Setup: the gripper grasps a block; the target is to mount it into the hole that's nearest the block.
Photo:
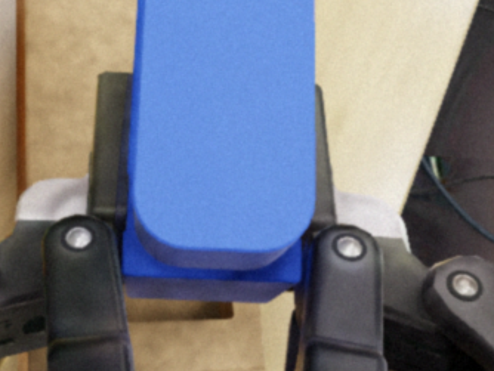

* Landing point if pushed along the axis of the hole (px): (166, 192)

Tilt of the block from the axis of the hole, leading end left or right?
Right

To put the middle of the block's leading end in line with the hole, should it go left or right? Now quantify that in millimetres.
0.5 mm left
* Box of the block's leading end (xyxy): [125, 27, 273, 303]
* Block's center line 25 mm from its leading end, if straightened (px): (243, 123)
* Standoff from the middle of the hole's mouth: 29.8 mm

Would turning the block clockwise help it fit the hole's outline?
No.

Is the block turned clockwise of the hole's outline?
Yes.
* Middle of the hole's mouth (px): (164, 193)
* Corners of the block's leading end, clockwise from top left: (141, 27), (273, 34), (270, 303), (125, 297)
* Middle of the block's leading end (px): (203, 159)

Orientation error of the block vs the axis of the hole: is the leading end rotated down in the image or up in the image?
Up

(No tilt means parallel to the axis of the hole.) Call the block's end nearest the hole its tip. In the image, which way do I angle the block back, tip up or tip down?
Tip down
